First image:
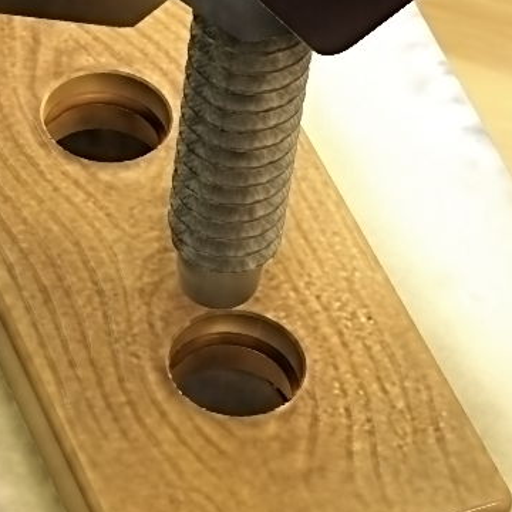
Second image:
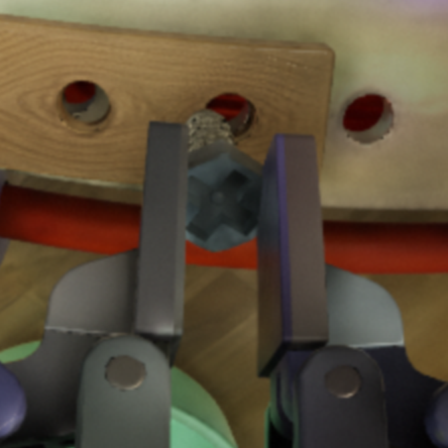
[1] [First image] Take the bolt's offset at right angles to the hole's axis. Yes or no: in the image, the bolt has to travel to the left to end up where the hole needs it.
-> No
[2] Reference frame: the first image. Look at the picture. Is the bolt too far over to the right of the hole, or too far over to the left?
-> left
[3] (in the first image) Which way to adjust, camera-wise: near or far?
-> Near.
